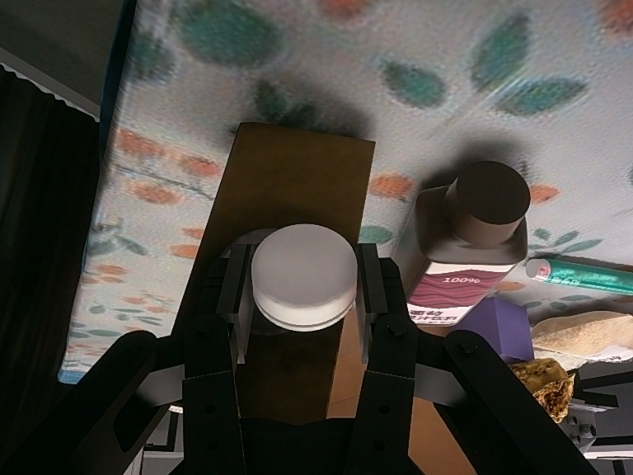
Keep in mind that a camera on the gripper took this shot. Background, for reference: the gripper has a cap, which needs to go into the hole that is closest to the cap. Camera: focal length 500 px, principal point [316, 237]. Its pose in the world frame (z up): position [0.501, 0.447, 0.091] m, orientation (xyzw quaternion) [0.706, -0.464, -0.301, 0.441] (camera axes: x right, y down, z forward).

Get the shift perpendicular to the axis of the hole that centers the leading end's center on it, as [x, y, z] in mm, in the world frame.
[-5.3, 12.8, -4.9]
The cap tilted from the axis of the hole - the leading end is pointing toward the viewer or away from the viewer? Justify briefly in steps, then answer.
If it were straight, the cap would be seen about 20° from end-on
It's seen about 34° from end-on
Its back end leans 34 - 20 = 14° away from the viewer, so its leading end points toward the viewer
Final answer: toward
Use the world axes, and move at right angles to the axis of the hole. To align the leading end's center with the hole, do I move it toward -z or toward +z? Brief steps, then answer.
Move to the right ≈ -12.8 mm, along [0.38, -0.91, -0.17]
Move away from the viewer ≈ 7.2 mm, along [-0.07, 0.16, -0.99]
z: -12.8 × -0.17 + 7.2 × -0.99 = -5.0 mm
Final answer: -z
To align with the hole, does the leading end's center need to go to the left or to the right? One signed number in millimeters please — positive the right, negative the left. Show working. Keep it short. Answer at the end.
Leading end at [305, 285], hole at [269, 279]
Gap along the axis ≈ 7.0 mm
Pushed straight in, it lands at [305, 292]
Its miss has a component of 34.1 px to the right
Scale that way ≈ 2.67 px/mm
Offset = 34.1 / 2.67 = 12.8 mm
Final answer: -12.8
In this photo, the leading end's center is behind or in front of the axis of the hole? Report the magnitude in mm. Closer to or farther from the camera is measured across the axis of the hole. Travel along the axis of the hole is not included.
in front, 7.2 mm
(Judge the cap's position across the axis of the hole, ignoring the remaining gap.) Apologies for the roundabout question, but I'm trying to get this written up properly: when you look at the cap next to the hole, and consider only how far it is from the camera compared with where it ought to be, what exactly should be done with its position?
Move it farther from the camera
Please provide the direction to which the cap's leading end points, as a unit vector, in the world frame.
[-0.89, -0.38, 0.24]
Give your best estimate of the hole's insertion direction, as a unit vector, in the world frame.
[-0.92, -0.38, 0.00]
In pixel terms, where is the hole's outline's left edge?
[216, 286]
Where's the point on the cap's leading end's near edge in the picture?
[313, 331]
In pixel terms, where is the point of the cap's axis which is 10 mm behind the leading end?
[304, 269]
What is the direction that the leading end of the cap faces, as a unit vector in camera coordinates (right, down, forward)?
[0.00, 0.64, 0.77]
